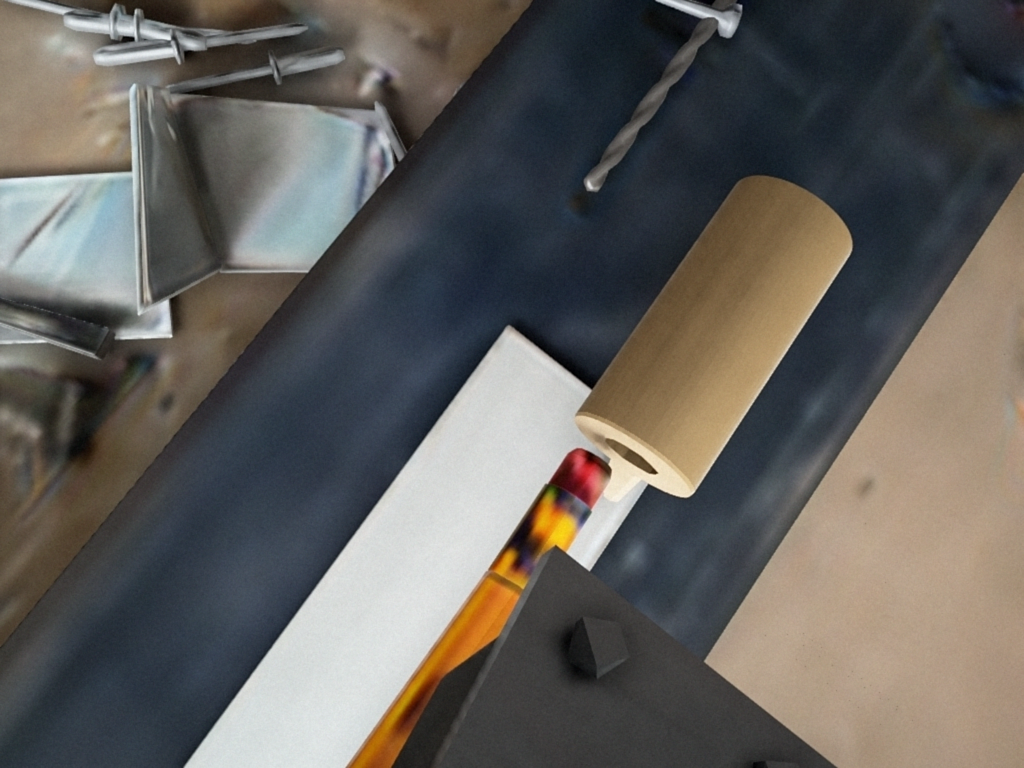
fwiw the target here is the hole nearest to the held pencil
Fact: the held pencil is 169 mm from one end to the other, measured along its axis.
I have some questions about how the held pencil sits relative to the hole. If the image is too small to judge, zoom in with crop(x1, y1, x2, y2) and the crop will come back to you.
crop(480, 350, 770, 640)
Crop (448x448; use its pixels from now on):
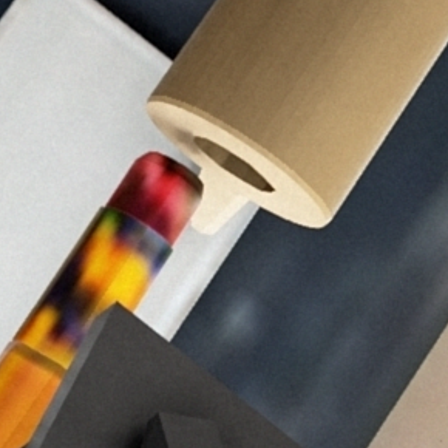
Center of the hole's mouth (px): (233, 165)
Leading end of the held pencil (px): (177, 168)
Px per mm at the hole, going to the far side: 2.2
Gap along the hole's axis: 3.1 mm
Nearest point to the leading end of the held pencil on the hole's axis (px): (216, 191)
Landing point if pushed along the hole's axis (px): (195, 142)

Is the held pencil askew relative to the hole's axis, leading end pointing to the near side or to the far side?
Far side

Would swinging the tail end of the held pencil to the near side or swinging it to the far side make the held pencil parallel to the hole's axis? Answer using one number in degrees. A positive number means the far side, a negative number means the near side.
6

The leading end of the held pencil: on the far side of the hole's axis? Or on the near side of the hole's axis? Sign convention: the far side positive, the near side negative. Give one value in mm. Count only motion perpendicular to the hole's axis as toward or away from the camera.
1.5
